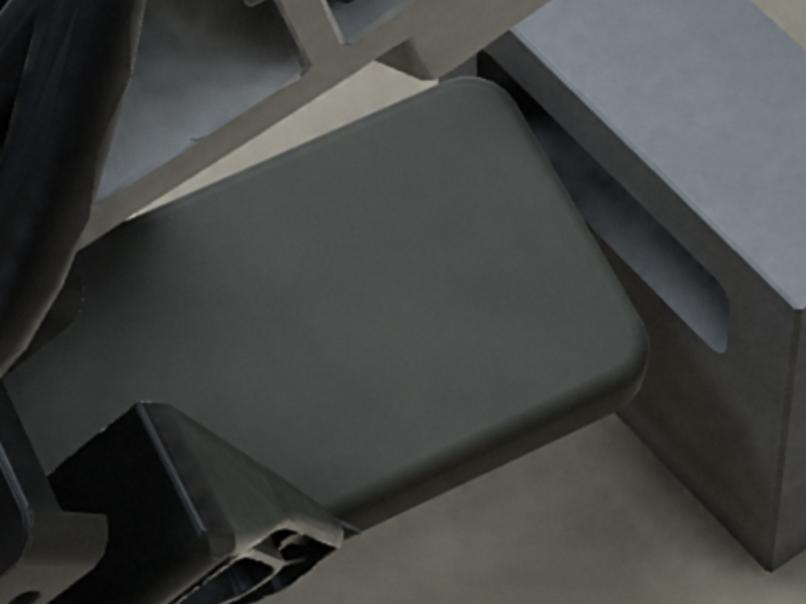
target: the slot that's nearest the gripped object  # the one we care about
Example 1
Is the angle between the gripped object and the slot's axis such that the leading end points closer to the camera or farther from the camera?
Closer
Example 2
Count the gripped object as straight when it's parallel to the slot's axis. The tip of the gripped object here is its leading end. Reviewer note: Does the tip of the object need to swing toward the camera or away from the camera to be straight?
The tip needs to swing 8° away from the camera.
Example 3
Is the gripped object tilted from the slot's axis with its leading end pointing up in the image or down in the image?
Down
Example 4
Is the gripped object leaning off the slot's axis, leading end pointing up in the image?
No
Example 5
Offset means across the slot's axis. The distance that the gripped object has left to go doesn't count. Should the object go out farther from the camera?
No
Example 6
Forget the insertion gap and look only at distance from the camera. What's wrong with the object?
Too far from the camera.
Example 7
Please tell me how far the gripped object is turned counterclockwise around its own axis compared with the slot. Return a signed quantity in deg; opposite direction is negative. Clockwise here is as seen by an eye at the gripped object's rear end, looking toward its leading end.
-11
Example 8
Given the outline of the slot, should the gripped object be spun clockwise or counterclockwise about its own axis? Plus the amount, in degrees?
Counterclockwise, 11°
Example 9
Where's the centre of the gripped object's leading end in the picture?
(577, 223)
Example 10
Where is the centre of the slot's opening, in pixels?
(598, 199)
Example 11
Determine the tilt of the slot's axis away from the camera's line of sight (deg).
67°
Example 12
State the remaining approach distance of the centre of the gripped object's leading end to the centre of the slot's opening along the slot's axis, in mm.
3.9 mm
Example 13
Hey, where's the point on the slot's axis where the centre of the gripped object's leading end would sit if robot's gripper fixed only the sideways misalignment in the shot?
(577, 212)
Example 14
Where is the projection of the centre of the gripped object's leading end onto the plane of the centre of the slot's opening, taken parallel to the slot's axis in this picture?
(598, 210)
